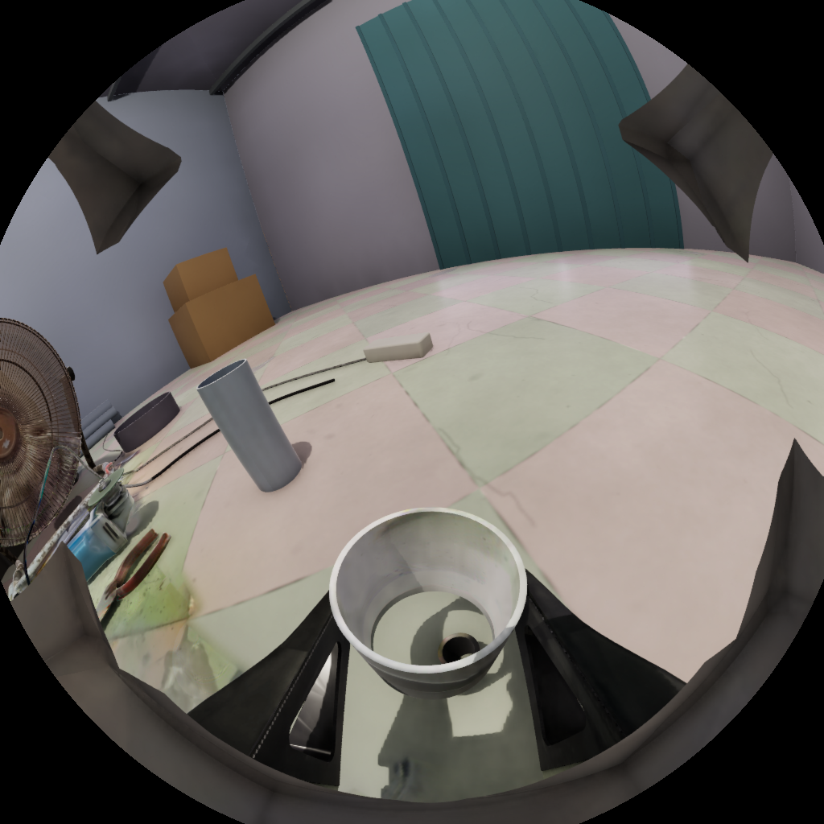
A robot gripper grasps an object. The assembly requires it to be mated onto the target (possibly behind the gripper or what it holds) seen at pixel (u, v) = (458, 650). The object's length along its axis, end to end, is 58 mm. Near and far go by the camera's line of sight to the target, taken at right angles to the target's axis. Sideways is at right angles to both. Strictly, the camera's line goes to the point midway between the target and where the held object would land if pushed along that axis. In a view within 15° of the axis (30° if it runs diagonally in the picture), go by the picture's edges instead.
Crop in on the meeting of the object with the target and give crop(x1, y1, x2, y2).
crop(300, 530, 510, 740)
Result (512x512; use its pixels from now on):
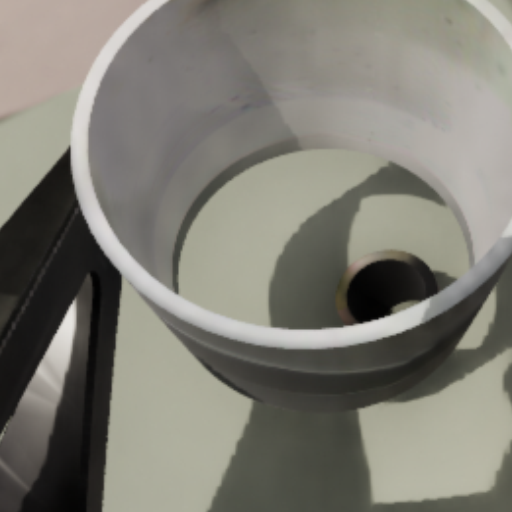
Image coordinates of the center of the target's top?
[385, 293]
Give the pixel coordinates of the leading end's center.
[323, 269]
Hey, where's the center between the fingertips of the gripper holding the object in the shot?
[315, 148]
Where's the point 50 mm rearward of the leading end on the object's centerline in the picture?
[312, 147]
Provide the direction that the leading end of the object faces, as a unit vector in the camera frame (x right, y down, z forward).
[0.08, 0.87, 0.49]
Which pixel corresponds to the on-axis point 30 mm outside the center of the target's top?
[352, 247]
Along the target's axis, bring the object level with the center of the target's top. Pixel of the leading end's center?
[332, 279]
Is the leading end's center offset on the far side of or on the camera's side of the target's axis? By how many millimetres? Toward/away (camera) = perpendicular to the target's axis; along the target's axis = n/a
Far side, 8.4 mm
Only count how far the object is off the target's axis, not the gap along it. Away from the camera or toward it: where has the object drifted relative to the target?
Away from it
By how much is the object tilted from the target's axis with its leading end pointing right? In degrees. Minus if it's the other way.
-10
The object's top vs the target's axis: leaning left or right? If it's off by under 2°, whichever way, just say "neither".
Right
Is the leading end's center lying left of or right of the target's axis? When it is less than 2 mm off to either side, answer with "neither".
Left
